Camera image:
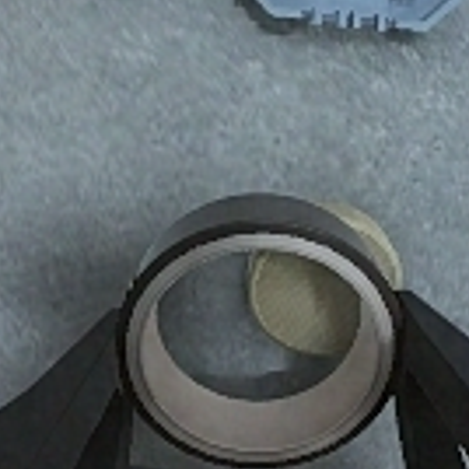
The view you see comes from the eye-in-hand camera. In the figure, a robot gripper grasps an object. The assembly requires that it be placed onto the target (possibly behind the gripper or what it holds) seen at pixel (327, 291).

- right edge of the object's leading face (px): x=385, y=292
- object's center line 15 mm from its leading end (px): x=260, y=353
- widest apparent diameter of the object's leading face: 254 px
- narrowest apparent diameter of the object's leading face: 225 px
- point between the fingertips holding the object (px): x=259, y=327
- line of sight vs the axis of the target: 26°
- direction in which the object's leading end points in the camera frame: [0.01, -0.11, 0.99]
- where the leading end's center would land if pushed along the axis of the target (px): x=258, y=294
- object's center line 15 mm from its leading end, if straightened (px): x=260, y=355

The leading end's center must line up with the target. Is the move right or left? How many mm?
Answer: right, 14 mm

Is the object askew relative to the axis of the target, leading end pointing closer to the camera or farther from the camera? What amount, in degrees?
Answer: farther, 1°

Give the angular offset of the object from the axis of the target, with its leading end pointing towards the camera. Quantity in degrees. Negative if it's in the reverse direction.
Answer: -1
